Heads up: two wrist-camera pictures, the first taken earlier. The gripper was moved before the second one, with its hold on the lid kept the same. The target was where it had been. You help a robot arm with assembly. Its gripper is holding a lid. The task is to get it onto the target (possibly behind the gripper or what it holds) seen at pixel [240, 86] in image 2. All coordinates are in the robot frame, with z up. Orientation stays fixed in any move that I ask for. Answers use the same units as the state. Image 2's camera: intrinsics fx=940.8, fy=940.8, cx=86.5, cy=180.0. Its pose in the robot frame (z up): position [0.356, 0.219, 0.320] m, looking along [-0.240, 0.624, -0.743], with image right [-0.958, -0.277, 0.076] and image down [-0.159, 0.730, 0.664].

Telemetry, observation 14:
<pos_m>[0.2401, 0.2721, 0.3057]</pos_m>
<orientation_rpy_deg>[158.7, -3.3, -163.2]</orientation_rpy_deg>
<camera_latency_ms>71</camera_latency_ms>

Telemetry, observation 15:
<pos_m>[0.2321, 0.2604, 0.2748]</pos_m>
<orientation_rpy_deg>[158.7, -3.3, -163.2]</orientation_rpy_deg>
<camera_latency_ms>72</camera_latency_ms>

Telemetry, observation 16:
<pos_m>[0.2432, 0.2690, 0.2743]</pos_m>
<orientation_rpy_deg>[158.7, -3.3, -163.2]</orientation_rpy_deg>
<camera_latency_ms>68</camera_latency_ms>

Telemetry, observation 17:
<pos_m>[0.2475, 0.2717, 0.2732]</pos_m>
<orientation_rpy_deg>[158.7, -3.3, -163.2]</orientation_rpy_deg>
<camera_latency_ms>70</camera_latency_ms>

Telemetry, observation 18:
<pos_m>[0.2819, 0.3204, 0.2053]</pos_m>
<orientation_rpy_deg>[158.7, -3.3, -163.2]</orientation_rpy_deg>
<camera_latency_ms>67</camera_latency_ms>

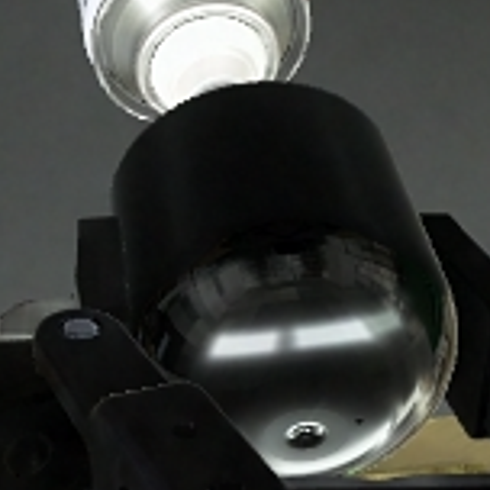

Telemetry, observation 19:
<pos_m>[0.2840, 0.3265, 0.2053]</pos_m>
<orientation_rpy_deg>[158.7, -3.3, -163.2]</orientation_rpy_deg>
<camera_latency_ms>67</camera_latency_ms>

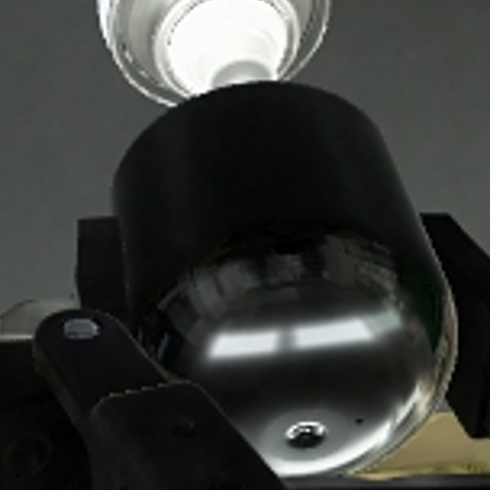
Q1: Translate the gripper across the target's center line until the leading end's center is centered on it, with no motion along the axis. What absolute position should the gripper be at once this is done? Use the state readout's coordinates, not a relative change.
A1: [0.2822, 0.3207, 0.2053]

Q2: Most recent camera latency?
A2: 67 ms
